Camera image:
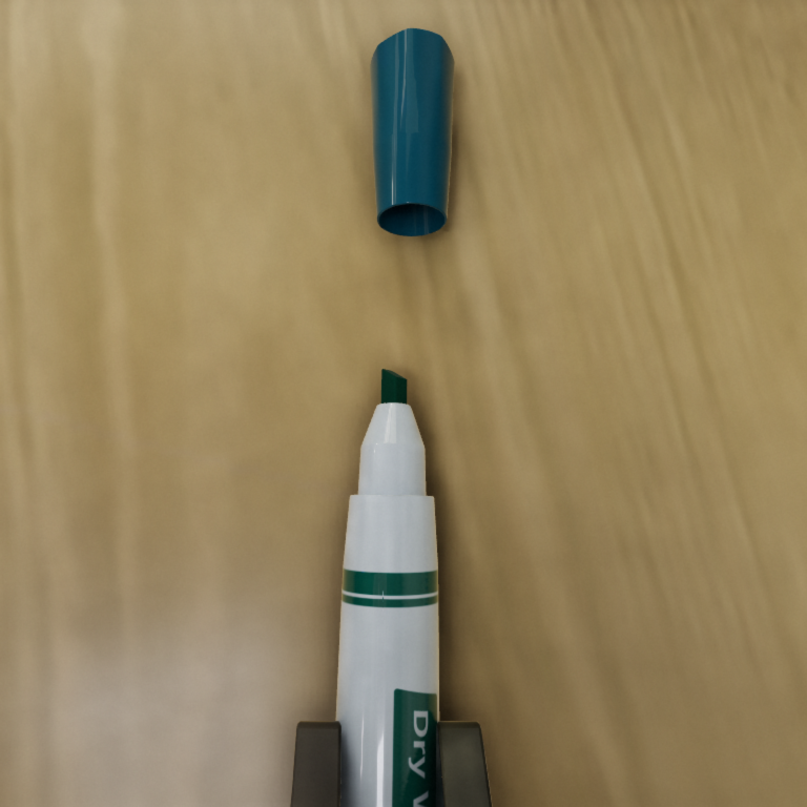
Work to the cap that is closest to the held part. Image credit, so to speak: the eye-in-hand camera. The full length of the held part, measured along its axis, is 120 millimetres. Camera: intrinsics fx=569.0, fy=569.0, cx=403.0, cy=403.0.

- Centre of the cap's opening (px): (411, 220)
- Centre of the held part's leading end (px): (391, 368)
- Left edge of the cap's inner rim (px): (378, 220)
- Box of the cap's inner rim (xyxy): [379, 203, 444, 235]
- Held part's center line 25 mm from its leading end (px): (388, 498)
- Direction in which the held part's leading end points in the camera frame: [0.02, -0.98, 0.19]
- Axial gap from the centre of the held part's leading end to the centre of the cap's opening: 29 mm
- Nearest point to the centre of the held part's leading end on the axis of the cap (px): (411, 364)
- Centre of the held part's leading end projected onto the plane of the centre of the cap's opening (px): (392, 228)
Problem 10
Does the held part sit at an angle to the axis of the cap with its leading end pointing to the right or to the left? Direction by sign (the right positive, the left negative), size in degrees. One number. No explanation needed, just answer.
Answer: 1
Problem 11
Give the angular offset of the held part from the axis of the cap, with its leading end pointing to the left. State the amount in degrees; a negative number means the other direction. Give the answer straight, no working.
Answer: -1
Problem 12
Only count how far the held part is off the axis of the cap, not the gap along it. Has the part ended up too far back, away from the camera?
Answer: Yes
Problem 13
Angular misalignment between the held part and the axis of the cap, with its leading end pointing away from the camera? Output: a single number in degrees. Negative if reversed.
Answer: 1
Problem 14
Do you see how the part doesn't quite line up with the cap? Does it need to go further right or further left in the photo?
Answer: It needs to go further right.
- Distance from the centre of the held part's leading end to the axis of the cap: 5 mm
